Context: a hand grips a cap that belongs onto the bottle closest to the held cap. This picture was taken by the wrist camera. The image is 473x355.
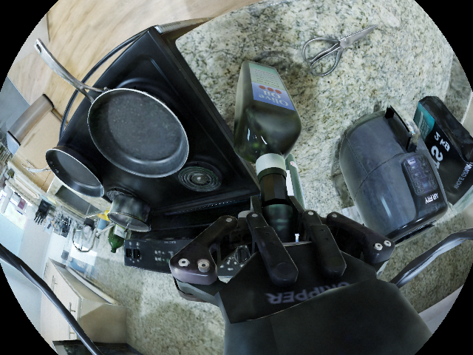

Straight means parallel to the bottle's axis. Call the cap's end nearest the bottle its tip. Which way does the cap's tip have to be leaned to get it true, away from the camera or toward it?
Away
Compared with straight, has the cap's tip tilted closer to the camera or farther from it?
Closer to the camera.
